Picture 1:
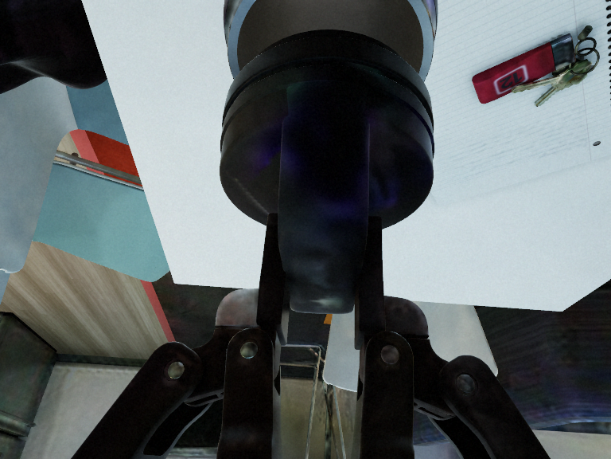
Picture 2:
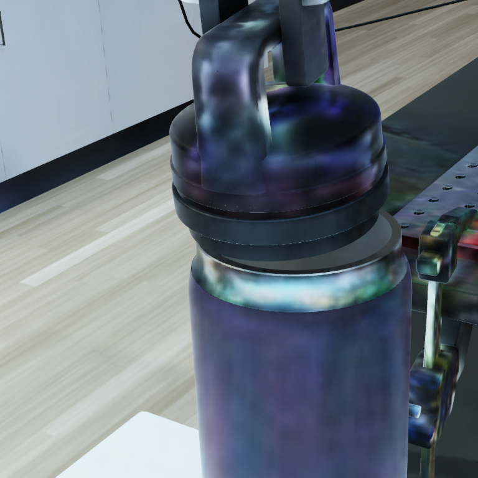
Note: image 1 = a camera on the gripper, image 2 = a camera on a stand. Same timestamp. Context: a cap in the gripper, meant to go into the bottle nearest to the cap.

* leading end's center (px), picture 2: (283, 213)
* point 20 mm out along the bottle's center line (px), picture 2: (297, 180)
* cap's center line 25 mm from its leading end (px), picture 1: (325, 159)

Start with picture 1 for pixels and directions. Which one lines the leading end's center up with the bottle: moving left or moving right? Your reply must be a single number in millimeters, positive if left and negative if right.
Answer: -0.8

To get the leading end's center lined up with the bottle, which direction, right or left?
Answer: right

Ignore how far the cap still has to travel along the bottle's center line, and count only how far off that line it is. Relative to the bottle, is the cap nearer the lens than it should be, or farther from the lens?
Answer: Farther
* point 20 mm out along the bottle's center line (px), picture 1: (329, 97)
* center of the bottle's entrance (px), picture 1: (329, 63)
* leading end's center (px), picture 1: (327, 108)
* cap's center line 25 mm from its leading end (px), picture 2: (277, 150)
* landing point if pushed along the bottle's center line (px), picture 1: (327, 89)
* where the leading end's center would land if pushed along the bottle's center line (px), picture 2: (284, 242)

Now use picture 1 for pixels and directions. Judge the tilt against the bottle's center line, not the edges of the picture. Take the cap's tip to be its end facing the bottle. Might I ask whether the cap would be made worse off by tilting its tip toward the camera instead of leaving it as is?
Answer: Yes
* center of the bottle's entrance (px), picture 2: (298, 230)

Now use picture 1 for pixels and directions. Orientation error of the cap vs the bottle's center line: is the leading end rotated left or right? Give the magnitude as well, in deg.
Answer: 1° right
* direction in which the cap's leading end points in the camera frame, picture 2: [0.11, 0.88, 0.47]

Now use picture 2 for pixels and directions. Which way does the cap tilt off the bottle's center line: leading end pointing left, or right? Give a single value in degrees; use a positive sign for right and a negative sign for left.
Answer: 3

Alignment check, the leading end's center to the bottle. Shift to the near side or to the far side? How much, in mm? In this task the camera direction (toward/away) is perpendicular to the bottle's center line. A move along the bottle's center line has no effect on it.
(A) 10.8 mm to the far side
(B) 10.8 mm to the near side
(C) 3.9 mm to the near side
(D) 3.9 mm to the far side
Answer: A

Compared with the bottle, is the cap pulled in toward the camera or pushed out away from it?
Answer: Pulled in
